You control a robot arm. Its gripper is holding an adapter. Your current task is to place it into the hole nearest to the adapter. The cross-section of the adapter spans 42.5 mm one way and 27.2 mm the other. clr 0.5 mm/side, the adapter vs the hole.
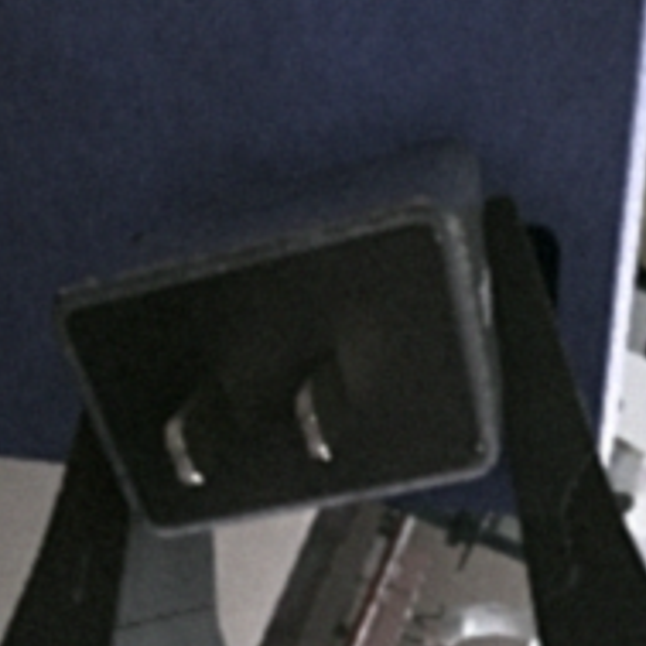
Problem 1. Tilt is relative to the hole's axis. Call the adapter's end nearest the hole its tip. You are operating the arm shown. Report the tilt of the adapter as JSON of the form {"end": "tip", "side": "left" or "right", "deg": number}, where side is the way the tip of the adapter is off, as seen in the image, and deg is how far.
{"end": "tip", "side": "left", "deg": 10}
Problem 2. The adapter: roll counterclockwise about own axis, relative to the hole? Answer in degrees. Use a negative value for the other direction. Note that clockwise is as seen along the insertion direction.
+13
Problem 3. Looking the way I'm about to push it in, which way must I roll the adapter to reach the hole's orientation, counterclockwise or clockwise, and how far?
Clockwise, 13°.
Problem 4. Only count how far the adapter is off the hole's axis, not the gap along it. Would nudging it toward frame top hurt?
Yes
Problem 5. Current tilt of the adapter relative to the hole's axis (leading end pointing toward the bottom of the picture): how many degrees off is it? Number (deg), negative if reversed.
+10
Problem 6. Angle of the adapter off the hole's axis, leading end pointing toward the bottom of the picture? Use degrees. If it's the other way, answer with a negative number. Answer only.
+10
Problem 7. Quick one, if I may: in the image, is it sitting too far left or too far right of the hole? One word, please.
left
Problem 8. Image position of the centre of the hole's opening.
[416, 316]
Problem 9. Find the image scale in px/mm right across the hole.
6.3
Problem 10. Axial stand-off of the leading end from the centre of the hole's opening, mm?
7 mm
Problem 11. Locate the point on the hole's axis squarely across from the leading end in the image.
[404, 337]
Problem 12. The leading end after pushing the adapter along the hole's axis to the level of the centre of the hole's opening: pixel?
[362, 256]
